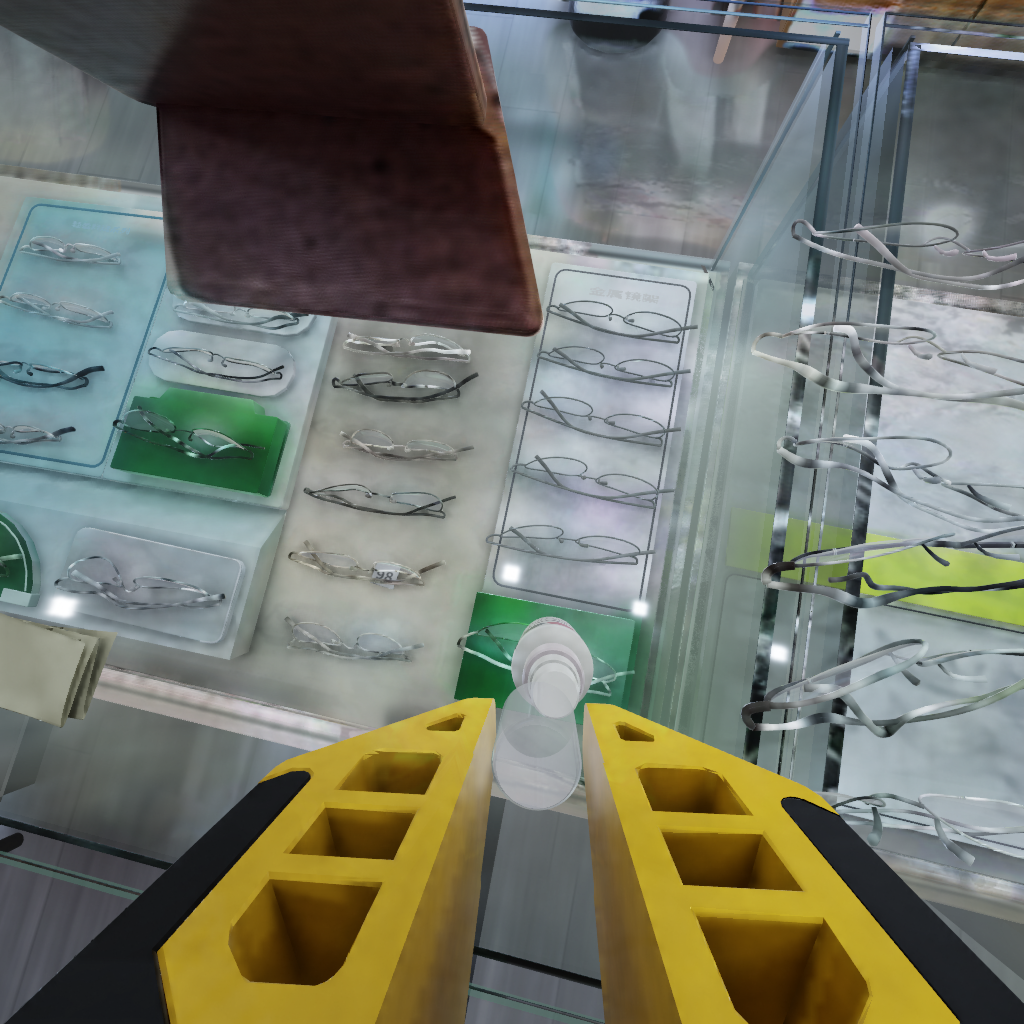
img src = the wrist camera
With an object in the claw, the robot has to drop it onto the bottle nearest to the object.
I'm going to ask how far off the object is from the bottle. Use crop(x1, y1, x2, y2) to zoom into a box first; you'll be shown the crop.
crop(460, 650, 620, 810)
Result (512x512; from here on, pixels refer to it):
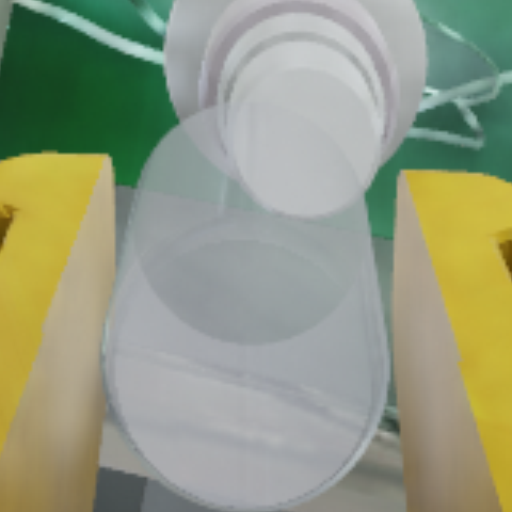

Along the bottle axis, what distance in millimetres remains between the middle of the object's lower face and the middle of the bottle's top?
Can't tell exactly from nearly end-on: about 8 to 22 mm. A look from the side would settle it.
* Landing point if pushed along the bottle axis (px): (251, 165)
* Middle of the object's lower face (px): (249, 222)

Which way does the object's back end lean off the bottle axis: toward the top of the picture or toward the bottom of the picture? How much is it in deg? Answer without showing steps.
4° down

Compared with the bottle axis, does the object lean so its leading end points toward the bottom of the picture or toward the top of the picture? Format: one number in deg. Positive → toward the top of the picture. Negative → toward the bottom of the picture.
4

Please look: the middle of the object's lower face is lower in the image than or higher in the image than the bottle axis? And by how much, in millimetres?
2 mm lower

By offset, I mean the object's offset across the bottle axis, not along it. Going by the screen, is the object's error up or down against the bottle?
The error is down on the screen.
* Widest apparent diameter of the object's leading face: 245 px
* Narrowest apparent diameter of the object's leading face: 233 px
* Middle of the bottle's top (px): (304, 141)
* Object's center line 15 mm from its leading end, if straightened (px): (246, 285)
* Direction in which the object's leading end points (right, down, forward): [0.06, 0.09, 0.99]
